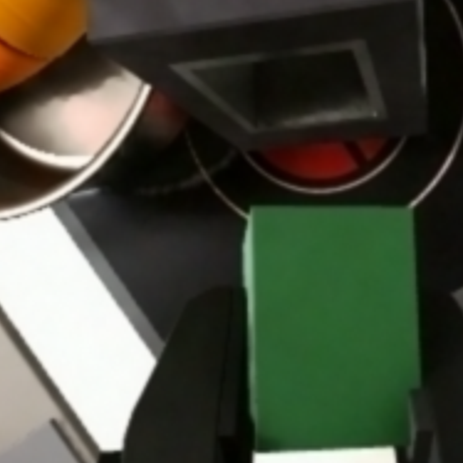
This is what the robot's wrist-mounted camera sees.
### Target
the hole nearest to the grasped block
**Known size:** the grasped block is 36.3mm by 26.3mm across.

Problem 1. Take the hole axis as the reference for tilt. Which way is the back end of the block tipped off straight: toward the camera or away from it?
The back end is tipped toward the camera.
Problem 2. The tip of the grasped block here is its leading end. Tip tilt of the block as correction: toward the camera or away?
As correction, the tip should be tilted 4.6° toward the camera.
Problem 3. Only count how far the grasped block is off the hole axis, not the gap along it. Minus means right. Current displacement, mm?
-3.1 mm
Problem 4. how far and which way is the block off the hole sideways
3.1 mm right
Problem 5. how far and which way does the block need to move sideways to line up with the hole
3.1 mm left
